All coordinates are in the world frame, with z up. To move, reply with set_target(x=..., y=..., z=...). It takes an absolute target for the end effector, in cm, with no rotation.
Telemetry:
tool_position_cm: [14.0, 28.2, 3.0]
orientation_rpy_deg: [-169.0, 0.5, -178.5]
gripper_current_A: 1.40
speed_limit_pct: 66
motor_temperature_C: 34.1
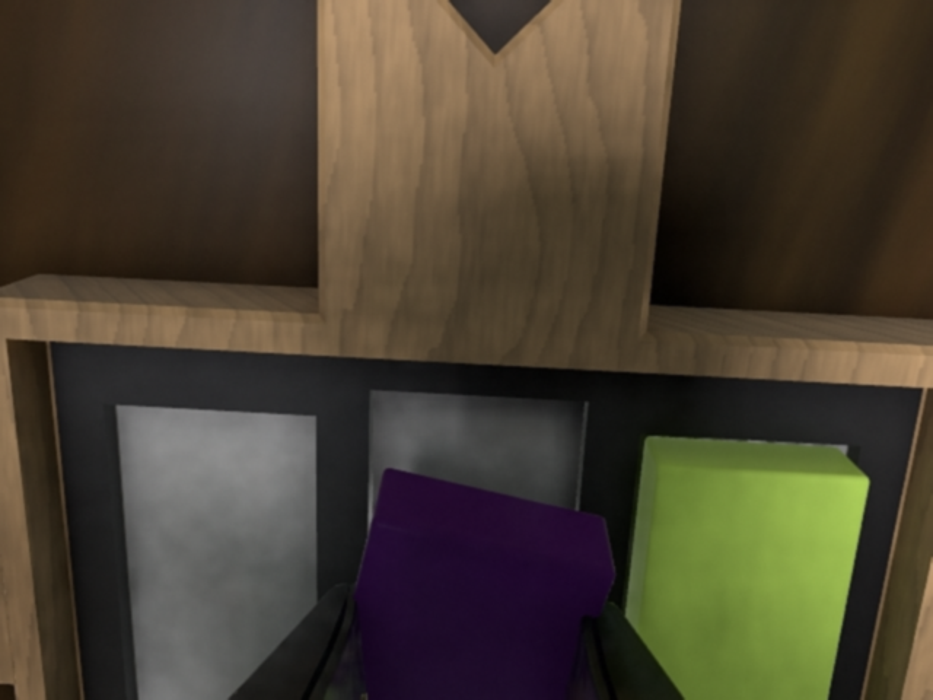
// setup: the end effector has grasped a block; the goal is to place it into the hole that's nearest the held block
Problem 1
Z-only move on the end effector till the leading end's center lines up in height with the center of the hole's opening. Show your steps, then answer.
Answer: Now at [14.0, 28.2, 3.0]
Move by [0.0, 0.0, -1.4]
x: 14.0 + 0.0 = 14.0
y: 28.2 + 0.0 = 28.2
z: 3.0 - 1.4 = 1.6
=> set_target(x=14.0, y=28.2, z=1.6)

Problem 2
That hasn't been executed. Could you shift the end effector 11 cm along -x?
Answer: set_target(x=3.0, y=28.2, z=3.0)
